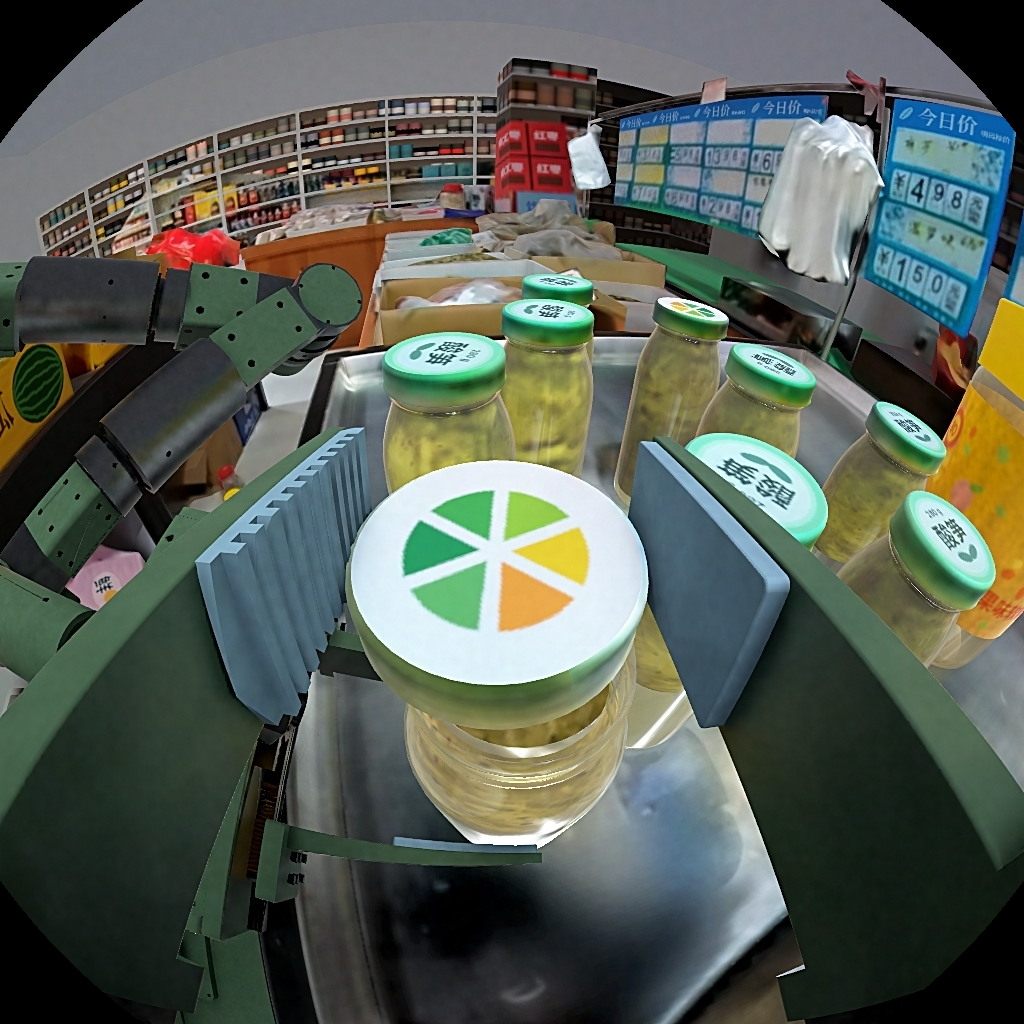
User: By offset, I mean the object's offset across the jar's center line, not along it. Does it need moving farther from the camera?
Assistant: No.
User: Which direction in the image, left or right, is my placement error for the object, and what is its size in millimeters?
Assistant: Left, 5.0 mm
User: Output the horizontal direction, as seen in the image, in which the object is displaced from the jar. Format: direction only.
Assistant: left
